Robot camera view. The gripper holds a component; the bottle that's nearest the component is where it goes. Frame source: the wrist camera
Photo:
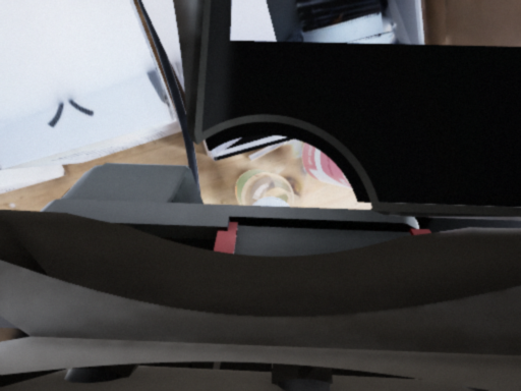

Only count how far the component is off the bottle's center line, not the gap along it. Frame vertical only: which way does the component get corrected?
Toward the top
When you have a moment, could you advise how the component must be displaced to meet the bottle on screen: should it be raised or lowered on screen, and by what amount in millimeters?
Raised, 4 mm
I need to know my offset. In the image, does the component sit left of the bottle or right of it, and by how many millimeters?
Left of it, 14 mm
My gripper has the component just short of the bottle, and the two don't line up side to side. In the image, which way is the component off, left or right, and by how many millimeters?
Left, 14 mm
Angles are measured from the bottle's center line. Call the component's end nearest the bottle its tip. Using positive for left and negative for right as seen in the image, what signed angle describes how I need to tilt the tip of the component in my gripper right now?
16°
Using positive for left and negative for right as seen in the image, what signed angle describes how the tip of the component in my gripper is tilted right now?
-16°
